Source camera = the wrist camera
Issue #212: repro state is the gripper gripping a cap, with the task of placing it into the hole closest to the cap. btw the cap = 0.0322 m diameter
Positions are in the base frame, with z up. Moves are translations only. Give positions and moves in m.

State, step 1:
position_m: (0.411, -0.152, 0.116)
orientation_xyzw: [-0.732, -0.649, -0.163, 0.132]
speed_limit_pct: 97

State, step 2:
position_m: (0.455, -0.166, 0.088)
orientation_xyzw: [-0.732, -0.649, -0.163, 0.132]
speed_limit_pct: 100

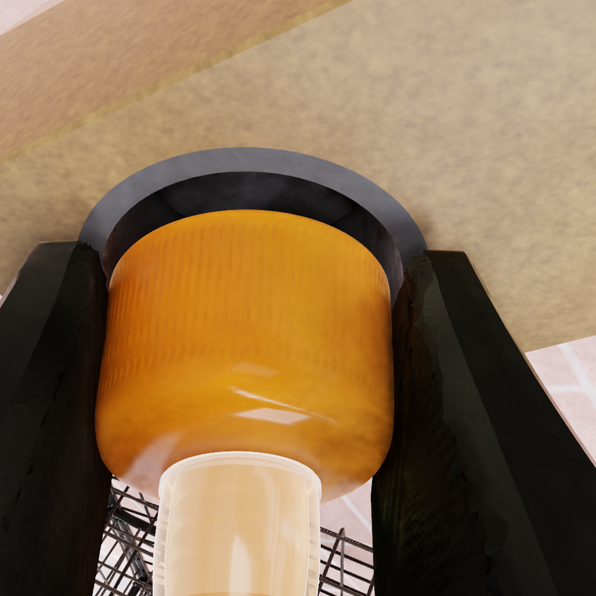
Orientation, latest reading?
[-0.732, -0.649, -0.163, 0.132]
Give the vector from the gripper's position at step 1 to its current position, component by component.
(0.044, -0.014, -0.028)
